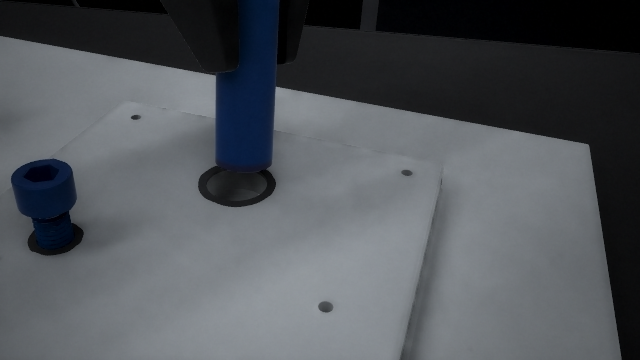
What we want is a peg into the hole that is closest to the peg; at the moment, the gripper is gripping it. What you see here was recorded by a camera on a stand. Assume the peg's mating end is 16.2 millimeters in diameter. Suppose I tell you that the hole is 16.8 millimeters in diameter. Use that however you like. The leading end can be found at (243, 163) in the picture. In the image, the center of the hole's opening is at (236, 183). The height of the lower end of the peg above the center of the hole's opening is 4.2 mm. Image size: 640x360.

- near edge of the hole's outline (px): (237, 201)
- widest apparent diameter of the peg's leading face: 57 px
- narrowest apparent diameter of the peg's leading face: 20 px
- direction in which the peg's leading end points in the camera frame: [-0.07, 0.92, 0.38]
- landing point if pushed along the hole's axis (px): (243, 175)
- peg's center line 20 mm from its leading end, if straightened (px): (243, 100)
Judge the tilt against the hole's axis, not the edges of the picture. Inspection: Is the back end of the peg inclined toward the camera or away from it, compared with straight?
The back end is inclined 12° away from the camera.
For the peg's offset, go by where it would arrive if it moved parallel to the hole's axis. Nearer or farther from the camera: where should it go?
nearer
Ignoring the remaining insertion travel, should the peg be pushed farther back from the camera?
No.
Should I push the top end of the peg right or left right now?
Left
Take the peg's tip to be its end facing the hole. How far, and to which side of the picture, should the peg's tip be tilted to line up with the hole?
2° to the right
